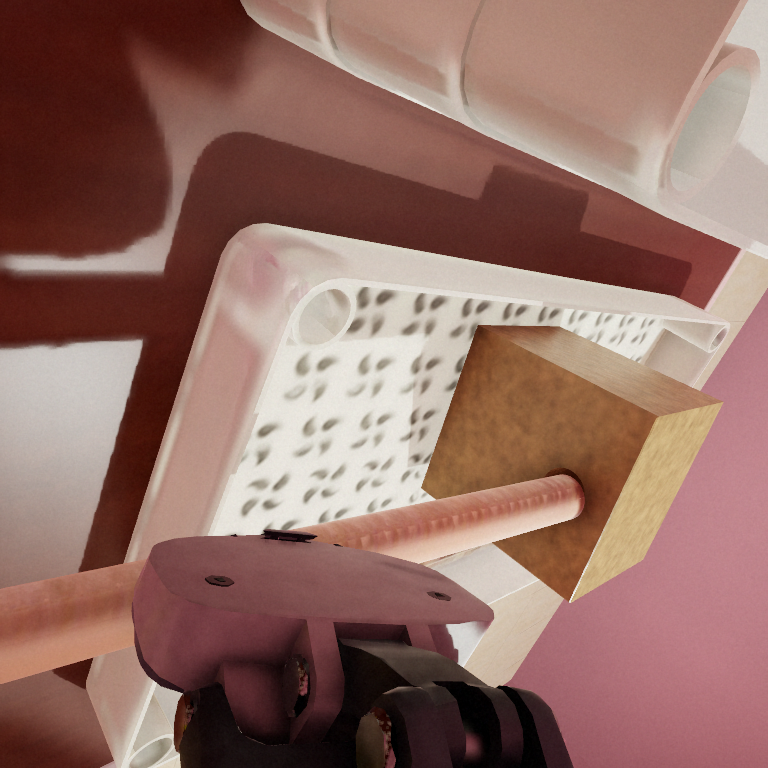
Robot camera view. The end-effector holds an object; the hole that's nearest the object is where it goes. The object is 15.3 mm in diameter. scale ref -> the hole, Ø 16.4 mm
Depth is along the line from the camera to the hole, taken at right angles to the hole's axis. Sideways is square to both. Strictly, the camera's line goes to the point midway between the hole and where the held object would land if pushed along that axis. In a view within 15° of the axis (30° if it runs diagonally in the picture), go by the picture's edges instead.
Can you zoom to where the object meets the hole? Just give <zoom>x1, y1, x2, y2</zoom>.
<zoom>480, 410, 660, 590</zoom>
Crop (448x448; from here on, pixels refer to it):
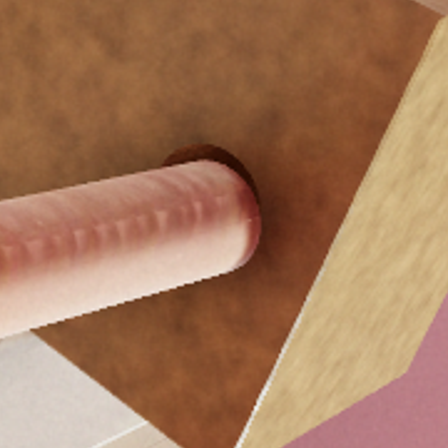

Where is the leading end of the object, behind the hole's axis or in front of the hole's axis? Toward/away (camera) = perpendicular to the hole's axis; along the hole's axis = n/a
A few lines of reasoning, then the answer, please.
Leading end at [210, 216], hole at [206, 201]
Gap along the axis ≈ 2.9 mm
Pushed straight in, it lands at [221, 212]
Its miss has a component of 9.8 px toward the viewer
Scale that way ≈ 6.25 px/mm
Offset = 9.8 / 6.25 = 1.6 mm
Answer: In front

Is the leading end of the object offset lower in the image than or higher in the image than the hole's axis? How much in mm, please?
Lower, 2.1 mm

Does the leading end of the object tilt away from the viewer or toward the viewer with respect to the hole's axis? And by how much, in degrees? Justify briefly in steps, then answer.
Leading end at [210, 216]
30 mm back along its center line: [74, 249]
If it were straight, that would be at [89, 259]
The difference has a component of 11.2 px away from the viewer
At about 6.52 px/mm, that's 11.2 / 6.52 = 1.7 mm
Its tail end leans asin(1.7 / 30) = 3° that way, so its leading end points toward the viewer
Answer: Toward, 3 degrees

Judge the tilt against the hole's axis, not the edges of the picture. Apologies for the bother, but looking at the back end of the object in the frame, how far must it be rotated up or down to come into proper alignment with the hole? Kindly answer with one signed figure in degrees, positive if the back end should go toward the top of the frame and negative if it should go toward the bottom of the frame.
-3°

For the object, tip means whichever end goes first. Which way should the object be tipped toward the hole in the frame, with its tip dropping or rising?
rising

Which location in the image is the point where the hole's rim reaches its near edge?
[255, 184]

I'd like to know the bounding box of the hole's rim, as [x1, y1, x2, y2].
[154, 143, 260, 260]

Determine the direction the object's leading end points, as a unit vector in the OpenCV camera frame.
[0.75, -0.02, 0.66]

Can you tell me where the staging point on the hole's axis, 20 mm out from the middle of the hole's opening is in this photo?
[129, 228]
